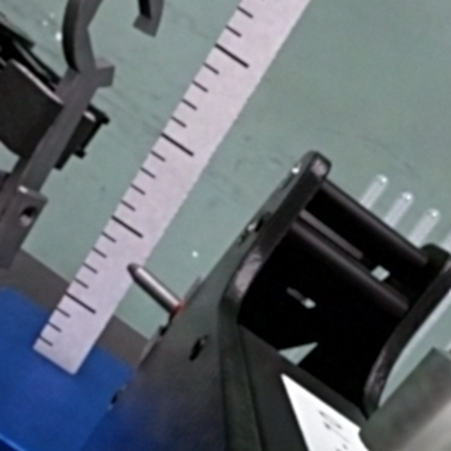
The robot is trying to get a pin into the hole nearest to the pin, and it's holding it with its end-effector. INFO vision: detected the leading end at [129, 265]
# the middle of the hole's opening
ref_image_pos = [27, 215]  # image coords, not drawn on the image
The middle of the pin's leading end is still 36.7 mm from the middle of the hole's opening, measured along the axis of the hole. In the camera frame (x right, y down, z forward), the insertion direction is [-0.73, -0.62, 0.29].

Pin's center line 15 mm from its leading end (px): [164, 297]
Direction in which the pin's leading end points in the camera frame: [-0.65, -0.63, 0.42]
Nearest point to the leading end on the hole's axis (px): [114, 288]
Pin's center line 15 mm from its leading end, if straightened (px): [169, 297]
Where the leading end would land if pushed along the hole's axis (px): [40, 193]
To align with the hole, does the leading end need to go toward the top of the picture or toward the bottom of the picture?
Down
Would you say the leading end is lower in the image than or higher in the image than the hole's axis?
Higher
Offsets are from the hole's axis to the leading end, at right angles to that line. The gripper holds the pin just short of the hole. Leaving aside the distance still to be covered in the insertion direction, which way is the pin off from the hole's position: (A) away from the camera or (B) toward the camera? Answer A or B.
B
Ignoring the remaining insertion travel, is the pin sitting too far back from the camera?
No.
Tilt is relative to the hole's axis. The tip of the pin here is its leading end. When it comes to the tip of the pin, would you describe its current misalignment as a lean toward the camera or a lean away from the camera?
Away
